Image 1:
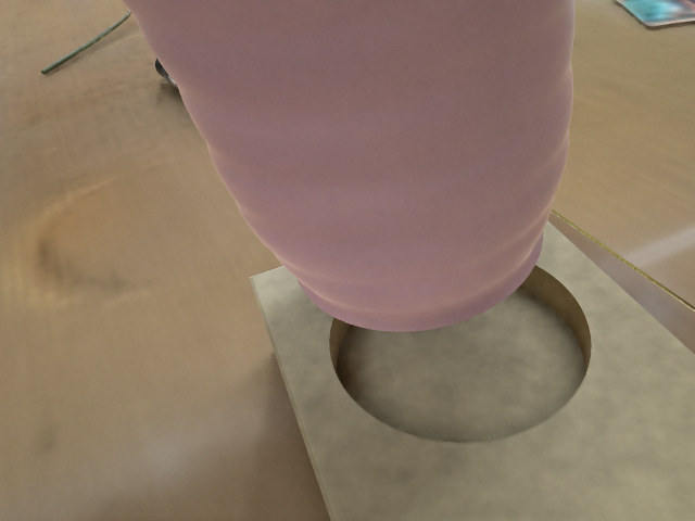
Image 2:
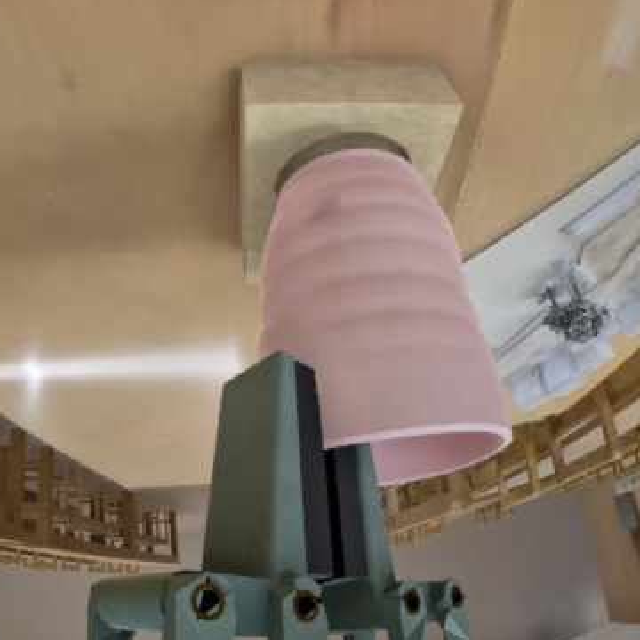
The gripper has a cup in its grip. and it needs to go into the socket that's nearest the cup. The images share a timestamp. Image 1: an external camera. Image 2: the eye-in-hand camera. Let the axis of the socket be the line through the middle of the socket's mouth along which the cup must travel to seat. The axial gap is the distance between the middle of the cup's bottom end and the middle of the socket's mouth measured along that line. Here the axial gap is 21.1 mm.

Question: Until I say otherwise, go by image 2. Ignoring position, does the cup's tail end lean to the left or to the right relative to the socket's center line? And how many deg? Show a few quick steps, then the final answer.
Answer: Leading end at (351, 202)
50 mm back along its center line: (371, 313)
If it were straight, that would be at (382, 311)
The difference has a component of 11.3 px to the left
At about 2.98 px/mm, that's 11.3 / 2.98 = 3.8 mm
Its tail end leans asin(3.8 / 50) = 4° that way, so its leading end points to the right
So: 4° left
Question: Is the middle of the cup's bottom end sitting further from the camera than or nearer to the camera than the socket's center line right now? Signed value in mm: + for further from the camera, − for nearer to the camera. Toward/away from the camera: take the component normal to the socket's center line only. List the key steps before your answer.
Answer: Image 2: leading end at (351, 202), socket at (345, 187)
Image 1: leading end at (413, 239), socket at (454, 328)
Let g be the gap along the axis, d the offset away from image 2's camera, and s the offset to the right in image 2
s ≈ 1.0 mm
In image 2 it looks 6.3 mm out along the axis: 0.73 g + 0.68 d = 6.3
In image 1 it looks 21.6 mm out along the axis: 0.66 g - 0.52 d + 0.54 s = 21.6
Solving: g = 21.2 mm, d = -13.5 mm
So: -13.5
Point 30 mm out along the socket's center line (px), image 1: (451, 236)
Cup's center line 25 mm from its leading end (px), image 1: (398, 154)
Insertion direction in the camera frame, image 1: [0.14, 0.75, 0.65]
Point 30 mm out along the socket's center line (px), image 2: (360, 240)
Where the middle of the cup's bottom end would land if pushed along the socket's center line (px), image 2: (340, 166)
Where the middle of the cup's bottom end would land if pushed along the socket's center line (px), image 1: (419, 300)
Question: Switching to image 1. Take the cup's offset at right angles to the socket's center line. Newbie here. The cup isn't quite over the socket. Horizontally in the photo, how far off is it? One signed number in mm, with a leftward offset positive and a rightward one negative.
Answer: +8.7 mm
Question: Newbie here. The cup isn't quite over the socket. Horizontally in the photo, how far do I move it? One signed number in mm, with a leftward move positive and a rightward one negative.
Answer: -8.7 mm
